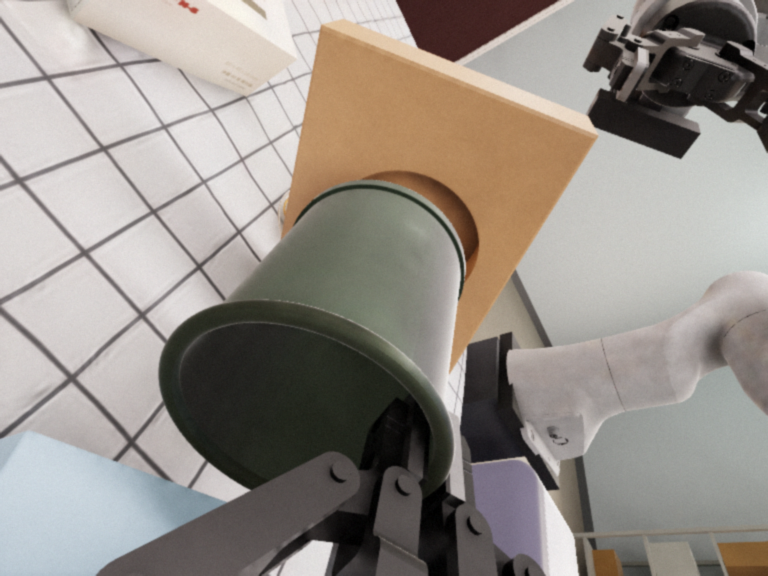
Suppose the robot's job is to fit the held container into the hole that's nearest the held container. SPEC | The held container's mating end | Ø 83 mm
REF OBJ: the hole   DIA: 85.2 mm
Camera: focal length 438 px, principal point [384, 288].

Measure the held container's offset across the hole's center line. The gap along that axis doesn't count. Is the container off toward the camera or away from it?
toward
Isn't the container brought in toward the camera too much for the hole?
Yes
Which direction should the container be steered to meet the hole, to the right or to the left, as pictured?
It should be steered to the right.
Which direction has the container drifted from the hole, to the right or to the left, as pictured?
It has drifted to the left.
